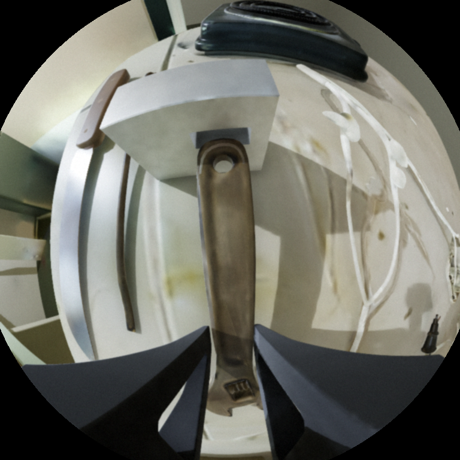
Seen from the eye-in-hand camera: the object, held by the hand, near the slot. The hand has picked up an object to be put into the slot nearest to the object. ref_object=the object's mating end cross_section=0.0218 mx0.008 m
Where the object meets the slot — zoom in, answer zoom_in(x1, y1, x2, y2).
zoom_in(110, 110, 360, 360)
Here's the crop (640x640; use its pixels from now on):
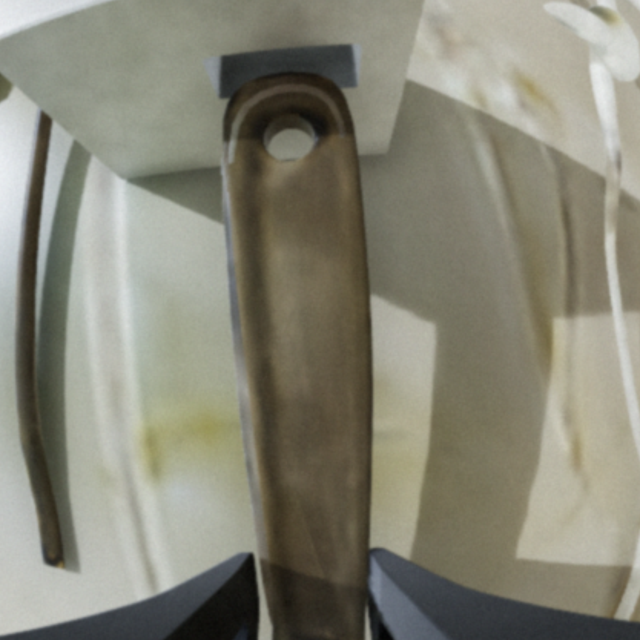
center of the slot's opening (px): x=284, y=71
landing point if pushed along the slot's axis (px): x=285, y=71
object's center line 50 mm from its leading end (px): x=300, y=365
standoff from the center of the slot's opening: 2.2 mm

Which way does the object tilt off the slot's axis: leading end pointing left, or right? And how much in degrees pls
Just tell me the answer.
0 degrees
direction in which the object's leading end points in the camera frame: [-0.05, -1.00, -0.02]

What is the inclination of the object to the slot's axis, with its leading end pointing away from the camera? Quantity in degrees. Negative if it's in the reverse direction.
-8

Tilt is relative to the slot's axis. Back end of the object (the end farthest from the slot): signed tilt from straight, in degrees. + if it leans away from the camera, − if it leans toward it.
8°
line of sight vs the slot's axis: 53 degrees

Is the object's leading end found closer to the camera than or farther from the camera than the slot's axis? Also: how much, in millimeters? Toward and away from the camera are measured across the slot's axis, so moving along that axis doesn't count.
closer, 0.1 mm
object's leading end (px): x=286, y=80
